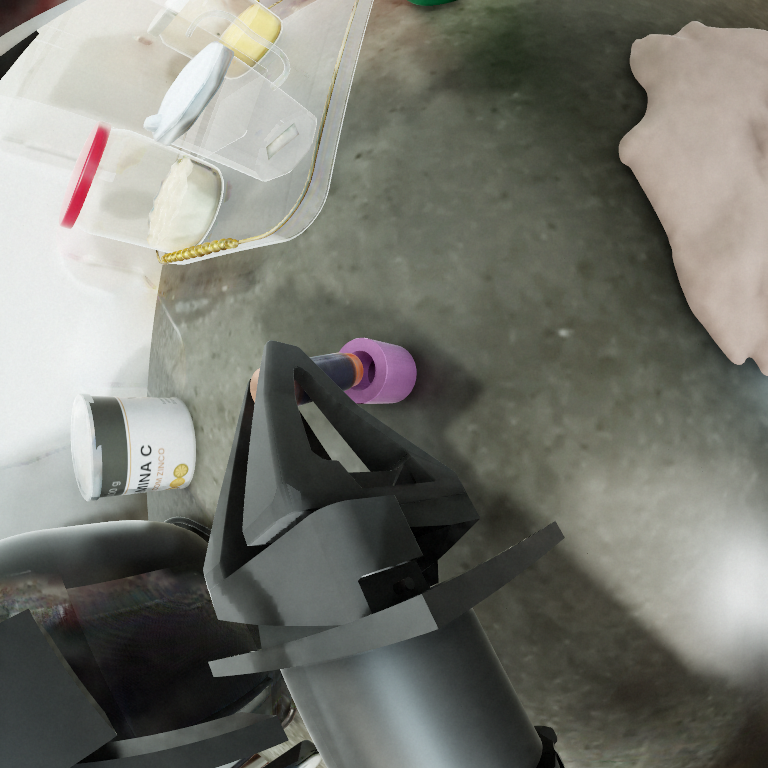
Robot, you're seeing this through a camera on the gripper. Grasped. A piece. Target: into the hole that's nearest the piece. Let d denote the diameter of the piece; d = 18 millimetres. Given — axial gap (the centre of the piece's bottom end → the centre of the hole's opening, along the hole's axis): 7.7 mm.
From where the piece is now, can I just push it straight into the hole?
No. Swing the piece's tail end 10.3° toward the top of the picture and 6.8° further from the camera, pivoting on its leading end. Then slide it straight in.
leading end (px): (349,369)
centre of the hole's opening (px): (358,370)
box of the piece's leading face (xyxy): [334, 352, 363, 386]
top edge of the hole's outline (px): (360,350)
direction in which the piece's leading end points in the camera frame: [0.44, -0.16, 0.88]
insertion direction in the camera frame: [0.53, 0.03, 0.85]
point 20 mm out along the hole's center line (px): (332,367)
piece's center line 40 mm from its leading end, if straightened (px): (288,363)
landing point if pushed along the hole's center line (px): (358,370)
